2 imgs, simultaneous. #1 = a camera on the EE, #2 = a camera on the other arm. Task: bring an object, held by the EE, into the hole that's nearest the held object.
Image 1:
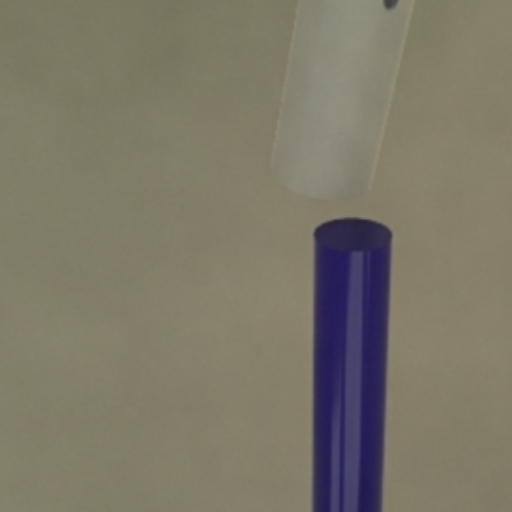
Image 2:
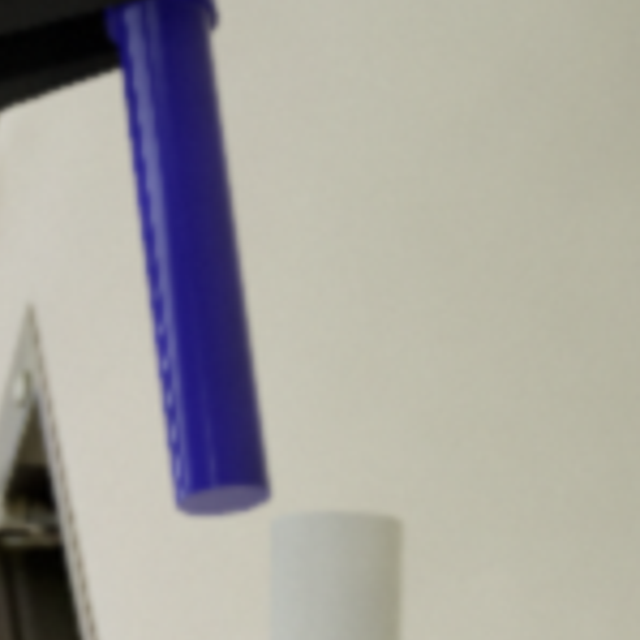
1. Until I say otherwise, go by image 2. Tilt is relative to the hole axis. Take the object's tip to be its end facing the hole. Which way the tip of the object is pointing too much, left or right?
It points too much to the right.

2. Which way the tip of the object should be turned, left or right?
It should be turned to the left.

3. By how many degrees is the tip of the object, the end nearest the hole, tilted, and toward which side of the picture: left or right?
9° to the right

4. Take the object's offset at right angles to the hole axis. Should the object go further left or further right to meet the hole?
right

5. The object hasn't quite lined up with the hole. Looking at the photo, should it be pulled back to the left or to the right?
It should be pulled back to the right.

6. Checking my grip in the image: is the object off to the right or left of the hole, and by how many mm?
Left, 7 mm

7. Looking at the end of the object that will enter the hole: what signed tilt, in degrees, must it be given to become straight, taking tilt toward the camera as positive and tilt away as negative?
-7°
